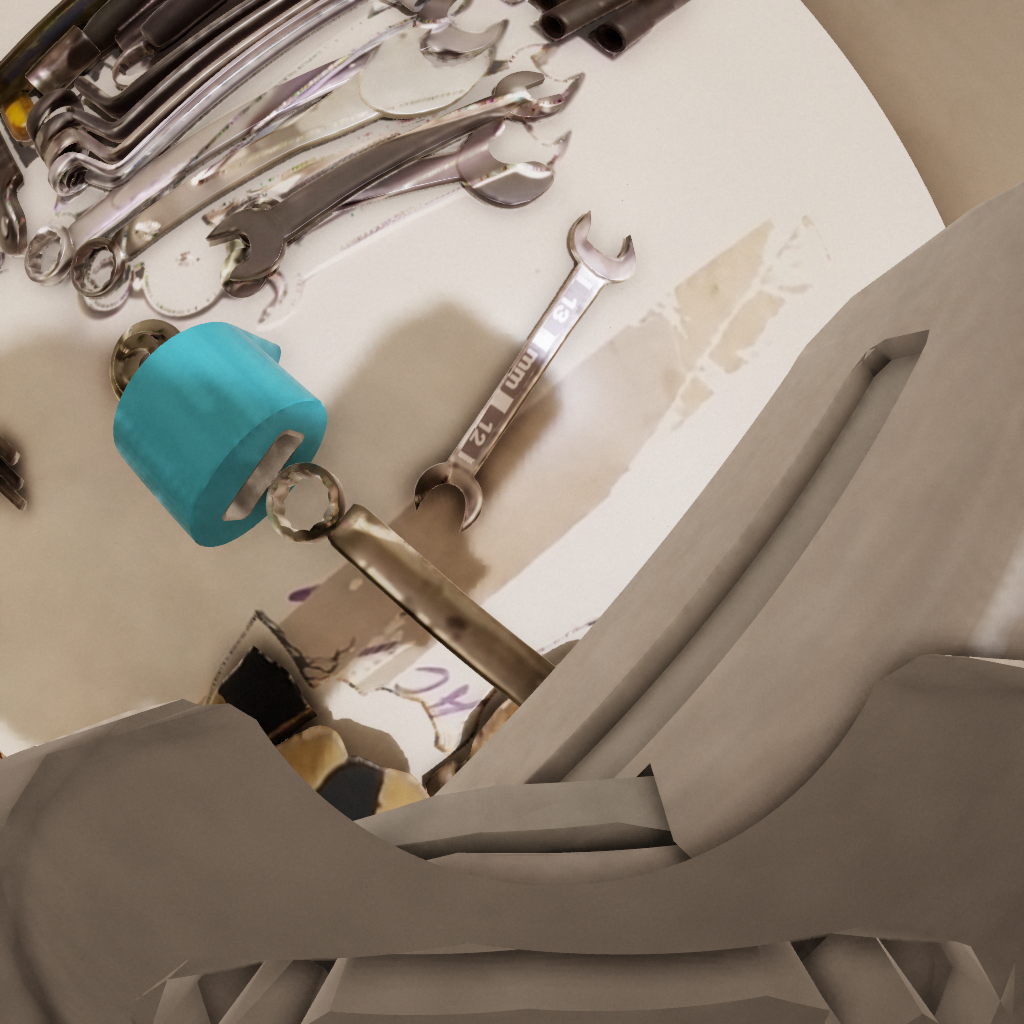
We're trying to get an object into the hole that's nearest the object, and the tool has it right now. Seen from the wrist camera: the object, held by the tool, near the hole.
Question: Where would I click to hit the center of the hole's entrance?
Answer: (263, 476)
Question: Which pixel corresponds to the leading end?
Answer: (278, 479)
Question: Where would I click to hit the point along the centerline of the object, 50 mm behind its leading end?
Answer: (410, 595)
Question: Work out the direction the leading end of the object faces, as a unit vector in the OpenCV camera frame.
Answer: [-0.78, -0.62, 0.06]
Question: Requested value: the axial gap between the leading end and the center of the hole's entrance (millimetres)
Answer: 0.4 mm
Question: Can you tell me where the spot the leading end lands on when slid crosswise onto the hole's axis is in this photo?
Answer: (264, 477)
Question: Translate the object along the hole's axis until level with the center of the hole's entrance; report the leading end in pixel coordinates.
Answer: (277, 478)
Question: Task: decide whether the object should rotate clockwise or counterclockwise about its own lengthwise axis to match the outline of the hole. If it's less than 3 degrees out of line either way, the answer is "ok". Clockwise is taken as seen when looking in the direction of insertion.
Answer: Counterclockwise
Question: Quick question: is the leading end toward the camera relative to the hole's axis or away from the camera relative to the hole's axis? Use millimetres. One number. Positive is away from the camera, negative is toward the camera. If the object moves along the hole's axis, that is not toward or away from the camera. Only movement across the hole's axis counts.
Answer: 8.9
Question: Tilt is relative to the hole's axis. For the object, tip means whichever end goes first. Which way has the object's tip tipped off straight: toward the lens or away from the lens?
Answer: Away from the lens, by 5°.
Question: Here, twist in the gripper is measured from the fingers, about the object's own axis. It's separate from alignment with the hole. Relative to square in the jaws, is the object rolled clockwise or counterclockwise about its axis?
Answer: Clockwise
